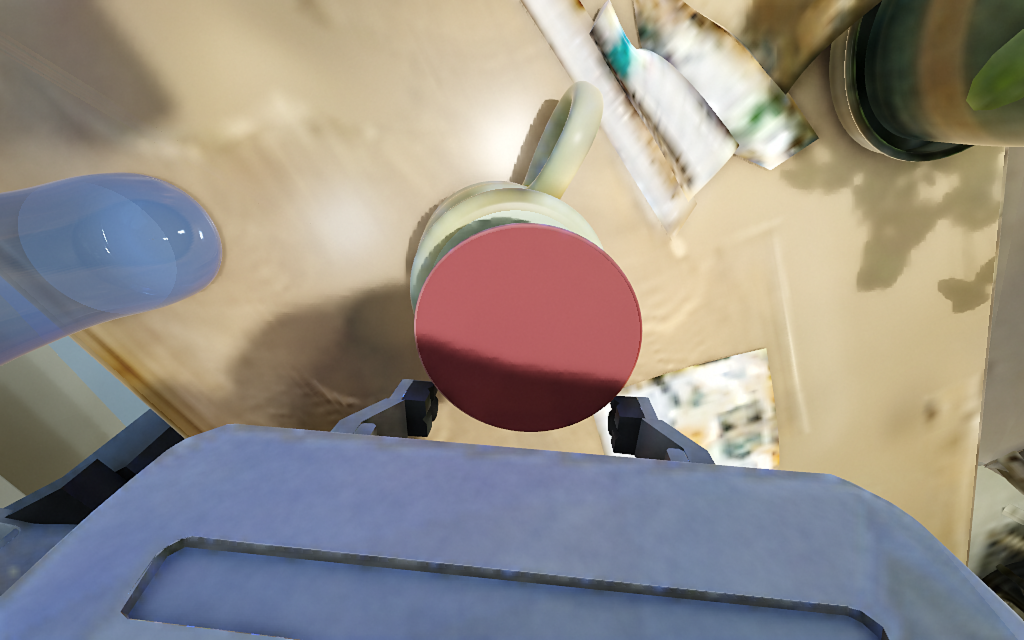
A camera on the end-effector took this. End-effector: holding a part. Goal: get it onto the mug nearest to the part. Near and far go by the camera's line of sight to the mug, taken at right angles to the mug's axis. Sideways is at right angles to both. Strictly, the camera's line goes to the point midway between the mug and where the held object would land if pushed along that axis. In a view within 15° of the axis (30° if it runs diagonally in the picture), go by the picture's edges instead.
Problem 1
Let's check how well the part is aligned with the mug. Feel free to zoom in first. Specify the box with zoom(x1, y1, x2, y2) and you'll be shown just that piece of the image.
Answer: zoom(340, 110, 760, 530)
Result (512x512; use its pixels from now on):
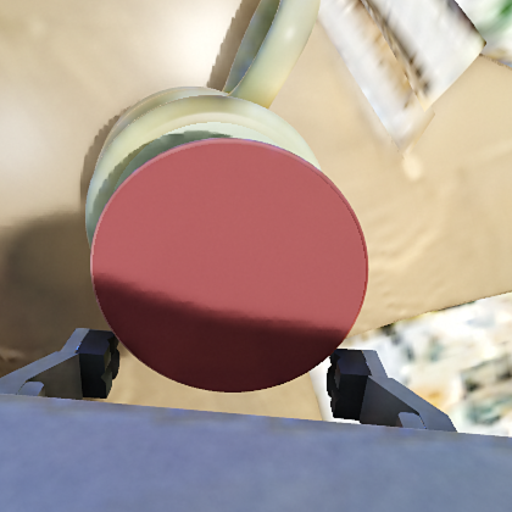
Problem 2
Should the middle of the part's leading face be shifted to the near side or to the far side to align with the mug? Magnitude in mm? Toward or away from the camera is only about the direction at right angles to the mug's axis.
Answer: Near side, 4.0 mm
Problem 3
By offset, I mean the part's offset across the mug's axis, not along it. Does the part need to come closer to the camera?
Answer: Yes.
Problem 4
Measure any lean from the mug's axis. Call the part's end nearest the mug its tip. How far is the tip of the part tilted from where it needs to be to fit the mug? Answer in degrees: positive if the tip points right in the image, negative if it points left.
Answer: +11°
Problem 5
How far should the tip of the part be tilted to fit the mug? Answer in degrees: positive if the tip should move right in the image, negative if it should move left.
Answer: -11°
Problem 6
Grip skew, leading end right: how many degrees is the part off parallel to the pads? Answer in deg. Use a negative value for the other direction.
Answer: 0
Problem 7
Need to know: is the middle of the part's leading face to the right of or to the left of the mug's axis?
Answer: Left
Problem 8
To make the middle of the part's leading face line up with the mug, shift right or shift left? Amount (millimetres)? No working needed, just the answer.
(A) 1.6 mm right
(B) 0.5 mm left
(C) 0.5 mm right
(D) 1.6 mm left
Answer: A
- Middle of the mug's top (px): (212, 228)
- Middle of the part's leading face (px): (226, 276)
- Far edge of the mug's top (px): (249, 322)
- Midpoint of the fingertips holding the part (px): (222, 353)
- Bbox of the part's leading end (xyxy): [93, 138, 366, 386]
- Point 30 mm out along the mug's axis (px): (224, 257)
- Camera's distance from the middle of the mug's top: 18.1 cm
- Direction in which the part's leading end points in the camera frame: [0.08, -0.38, 0.92]
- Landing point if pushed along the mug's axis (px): (212, 238)
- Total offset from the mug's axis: 4.3 mm
